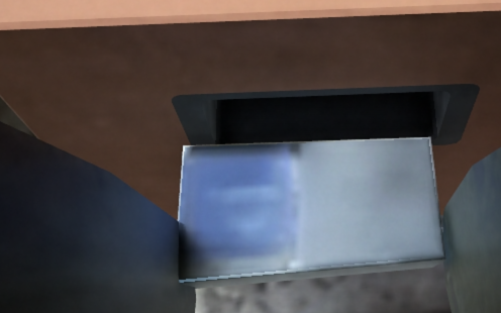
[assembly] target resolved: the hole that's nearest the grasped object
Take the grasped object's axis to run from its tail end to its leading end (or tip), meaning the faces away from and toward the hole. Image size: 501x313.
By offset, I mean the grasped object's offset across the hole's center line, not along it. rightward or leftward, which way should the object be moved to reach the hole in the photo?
rightward
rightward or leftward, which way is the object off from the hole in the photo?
leftward
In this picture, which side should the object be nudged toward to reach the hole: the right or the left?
It should be nudged toward the right.
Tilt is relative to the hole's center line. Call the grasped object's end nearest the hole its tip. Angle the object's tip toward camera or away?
away
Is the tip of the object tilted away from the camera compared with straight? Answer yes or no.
no
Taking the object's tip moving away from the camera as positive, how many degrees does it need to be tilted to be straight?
10°
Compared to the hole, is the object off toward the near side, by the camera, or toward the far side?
Toward the near side, 5 mm.
